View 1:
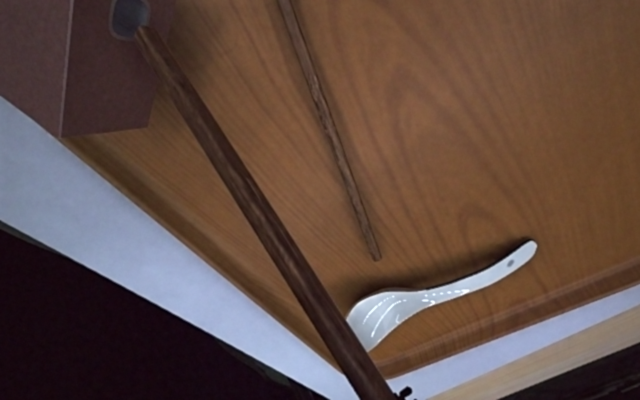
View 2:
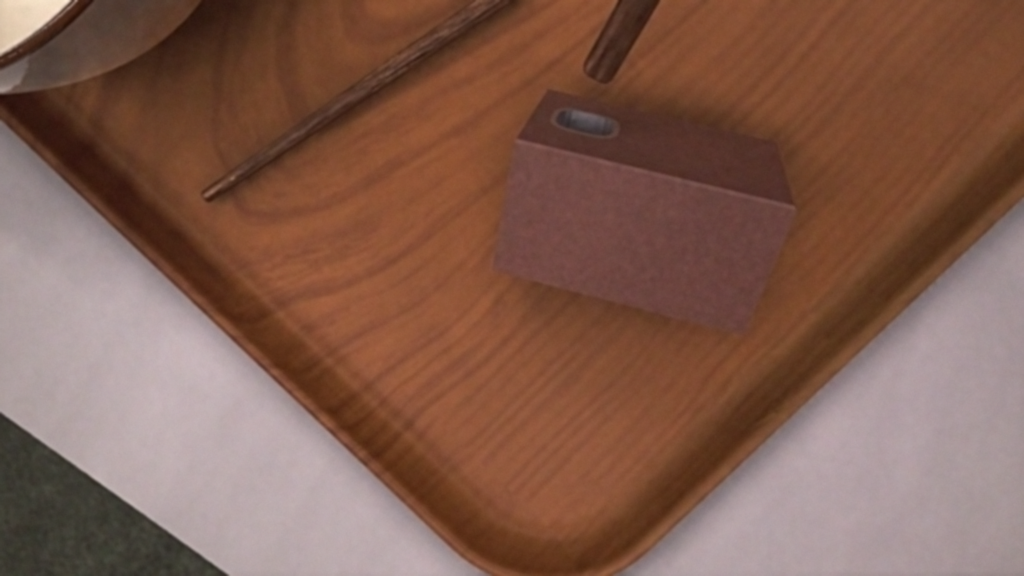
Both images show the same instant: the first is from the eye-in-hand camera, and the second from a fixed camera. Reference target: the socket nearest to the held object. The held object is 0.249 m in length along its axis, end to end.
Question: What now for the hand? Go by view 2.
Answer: Swing the held object's back end 16° left and 15° away from the camera, pivoting on its leading end. Shift the held object 4.5 mm away from the camera. Then slide it straight in.
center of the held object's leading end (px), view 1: (144, 34)
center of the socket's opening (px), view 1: (130, 18)
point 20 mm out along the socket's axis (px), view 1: (181, 50)
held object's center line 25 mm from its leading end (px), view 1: (186, 98)
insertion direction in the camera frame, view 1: [-0.82, -0.55, 0.16]
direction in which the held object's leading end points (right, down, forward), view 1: [-0.56, -0.80, 0.22]
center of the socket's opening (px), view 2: (585, 122)
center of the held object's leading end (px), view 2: (596, 73)
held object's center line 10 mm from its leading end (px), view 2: (623, 26)
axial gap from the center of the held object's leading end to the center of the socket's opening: 11.0 mm
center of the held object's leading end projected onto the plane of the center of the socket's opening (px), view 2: (583, 130)
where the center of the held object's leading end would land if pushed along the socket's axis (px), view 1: (116, 16)
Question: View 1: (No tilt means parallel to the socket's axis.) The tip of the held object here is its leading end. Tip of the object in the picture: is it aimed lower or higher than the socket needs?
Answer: higher
